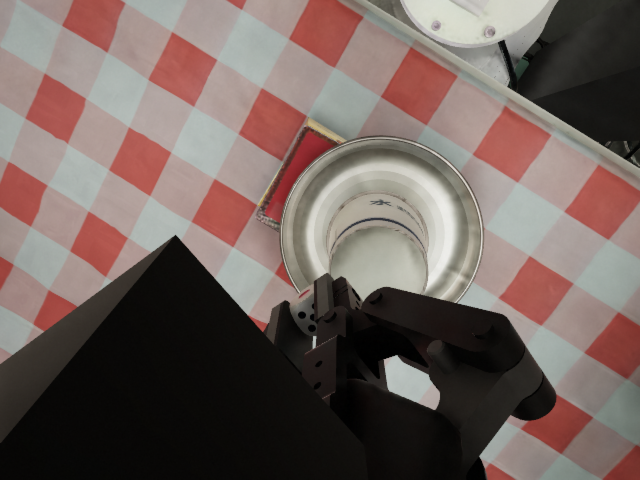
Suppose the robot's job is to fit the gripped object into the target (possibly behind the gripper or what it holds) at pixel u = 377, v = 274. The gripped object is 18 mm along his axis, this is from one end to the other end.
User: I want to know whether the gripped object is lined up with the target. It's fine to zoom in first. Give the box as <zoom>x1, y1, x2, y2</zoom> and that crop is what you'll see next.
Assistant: <zoom>150, 90, 520, 460</zoom>
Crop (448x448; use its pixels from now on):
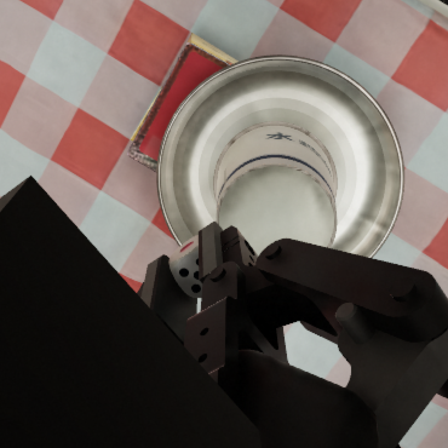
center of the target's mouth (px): [275, 223]
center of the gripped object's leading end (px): [202, 256]
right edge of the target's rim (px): [333, 234]
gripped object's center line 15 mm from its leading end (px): [199, 272]
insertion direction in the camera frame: [0.12, -0.19, 0.97]
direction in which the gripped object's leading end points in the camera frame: [0.08, -0.26, 0.96]
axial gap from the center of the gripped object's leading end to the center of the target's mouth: 31 mm
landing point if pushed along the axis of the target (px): [211, 233]
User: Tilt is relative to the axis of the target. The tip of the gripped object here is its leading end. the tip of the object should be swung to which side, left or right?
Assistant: right
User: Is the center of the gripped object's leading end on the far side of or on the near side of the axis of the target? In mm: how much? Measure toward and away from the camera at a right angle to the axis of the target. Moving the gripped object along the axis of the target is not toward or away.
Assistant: far side, 10 mm
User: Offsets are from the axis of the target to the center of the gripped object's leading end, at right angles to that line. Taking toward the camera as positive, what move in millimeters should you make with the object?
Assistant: 10 mm
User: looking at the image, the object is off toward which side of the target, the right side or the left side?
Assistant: the left side
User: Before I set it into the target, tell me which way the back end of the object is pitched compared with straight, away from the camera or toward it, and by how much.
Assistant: Away from the camera by 3°
